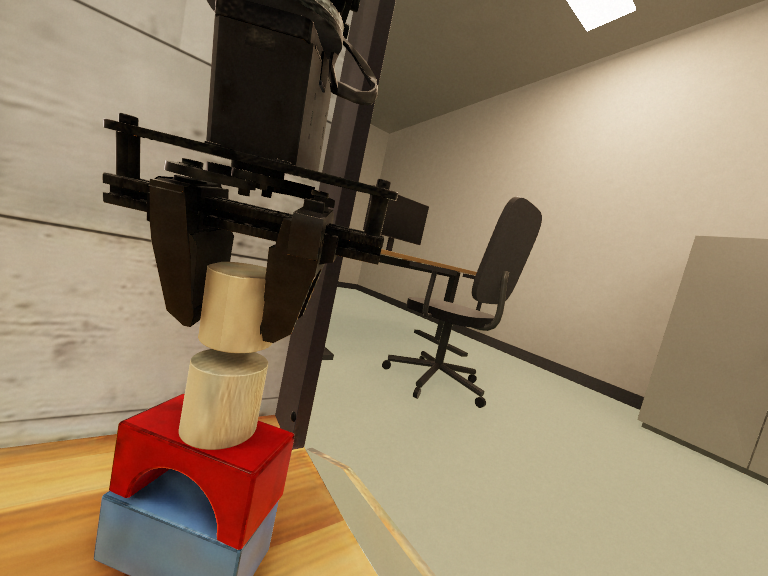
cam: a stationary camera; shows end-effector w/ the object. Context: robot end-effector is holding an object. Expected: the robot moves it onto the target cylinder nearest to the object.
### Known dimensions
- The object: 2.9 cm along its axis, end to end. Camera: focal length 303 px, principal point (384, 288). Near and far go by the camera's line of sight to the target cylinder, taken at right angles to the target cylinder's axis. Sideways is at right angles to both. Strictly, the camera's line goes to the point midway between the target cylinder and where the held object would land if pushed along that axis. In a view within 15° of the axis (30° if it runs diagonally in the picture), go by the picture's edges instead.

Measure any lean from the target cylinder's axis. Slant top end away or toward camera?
away
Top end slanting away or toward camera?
toward
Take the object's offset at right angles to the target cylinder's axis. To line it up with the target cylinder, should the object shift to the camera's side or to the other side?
the camera's side
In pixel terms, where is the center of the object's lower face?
(237, 338)
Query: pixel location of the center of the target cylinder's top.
(231, 359)
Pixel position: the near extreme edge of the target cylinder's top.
(228, 375)
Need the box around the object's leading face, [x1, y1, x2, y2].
[198, 325, 273, 353]
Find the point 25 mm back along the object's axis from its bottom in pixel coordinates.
(246, 280)
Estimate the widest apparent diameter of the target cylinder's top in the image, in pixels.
78 px
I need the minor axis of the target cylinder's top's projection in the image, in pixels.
28 px
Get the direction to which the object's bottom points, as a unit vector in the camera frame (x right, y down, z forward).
[-0.23, 0.96, 0.18]
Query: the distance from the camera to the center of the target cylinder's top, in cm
13.9 cm
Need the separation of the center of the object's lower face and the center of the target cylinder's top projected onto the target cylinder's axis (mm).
7 mm
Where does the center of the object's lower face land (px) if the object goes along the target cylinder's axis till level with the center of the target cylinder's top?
(234, 355)
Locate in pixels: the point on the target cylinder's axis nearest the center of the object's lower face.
(234, 342)
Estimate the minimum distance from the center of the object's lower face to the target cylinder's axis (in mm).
5 mm
